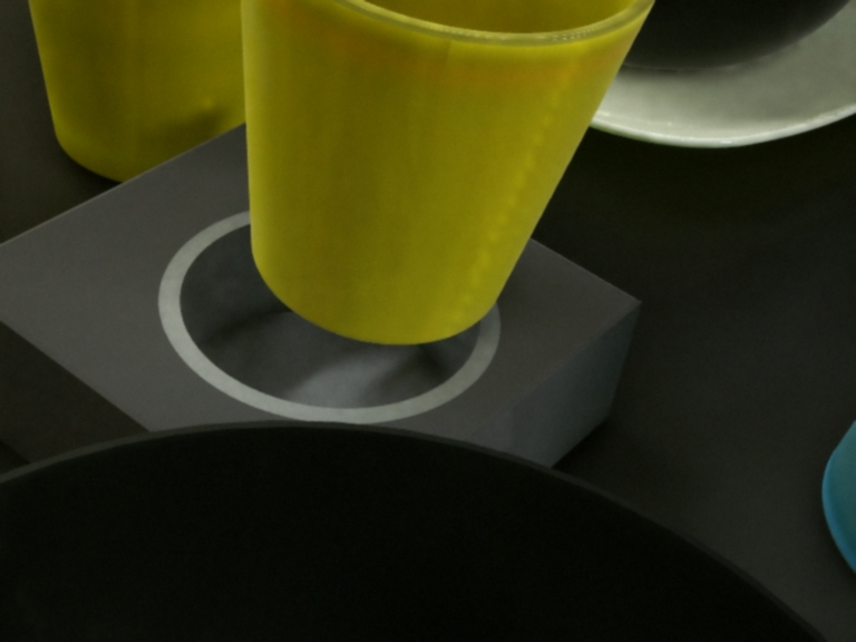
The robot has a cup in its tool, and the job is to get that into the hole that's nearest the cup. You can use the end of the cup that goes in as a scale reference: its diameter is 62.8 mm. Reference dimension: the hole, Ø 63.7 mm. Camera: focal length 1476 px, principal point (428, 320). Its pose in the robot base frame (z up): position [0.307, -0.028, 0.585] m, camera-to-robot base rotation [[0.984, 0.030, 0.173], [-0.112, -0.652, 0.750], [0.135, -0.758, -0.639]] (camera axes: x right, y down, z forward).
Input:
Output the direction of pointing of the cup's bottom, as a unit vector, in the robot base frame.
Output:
[-0.05, 0.06, -1.00]
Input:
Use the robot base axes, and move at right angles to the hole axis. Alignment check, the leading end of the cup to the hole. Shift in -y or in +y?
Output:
-y
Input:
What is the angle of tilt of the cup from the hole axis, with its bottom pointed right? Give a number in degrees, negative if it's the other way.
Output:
-3
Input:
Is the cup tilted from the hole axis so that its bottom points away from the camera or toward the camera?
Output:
away
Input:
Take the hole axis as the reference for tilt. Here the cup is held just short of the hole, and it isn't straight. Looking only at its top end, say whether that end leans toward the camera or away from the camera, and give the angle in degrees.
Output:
Toward the camera, 3°
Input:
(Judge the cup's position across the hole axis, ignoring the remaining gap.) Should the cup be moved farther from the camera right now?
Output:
No
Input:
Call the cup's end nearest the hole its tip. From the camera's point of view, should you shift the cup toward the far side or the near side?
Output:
The near side
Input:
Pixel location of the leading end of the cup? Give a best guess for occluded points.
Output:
(377, 259)
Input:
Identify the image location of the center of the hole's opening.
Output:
(331, 304)
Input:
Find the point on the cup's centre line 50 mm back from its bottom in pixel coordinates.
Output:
(420, 68)
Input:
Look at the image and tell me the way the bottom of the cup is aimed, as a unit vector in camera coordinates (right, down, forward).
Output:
[-0.19, 0.72, 0.67]
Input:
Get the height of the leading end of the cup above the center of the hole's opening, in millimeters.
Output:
4 mm
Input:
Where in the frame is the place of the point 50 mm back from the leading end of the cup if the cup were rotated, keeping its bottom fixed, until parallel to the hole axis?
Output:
(406, 58)
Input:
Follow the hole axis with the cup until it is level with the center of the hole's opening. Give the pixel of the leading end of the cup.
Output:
(375, 273)
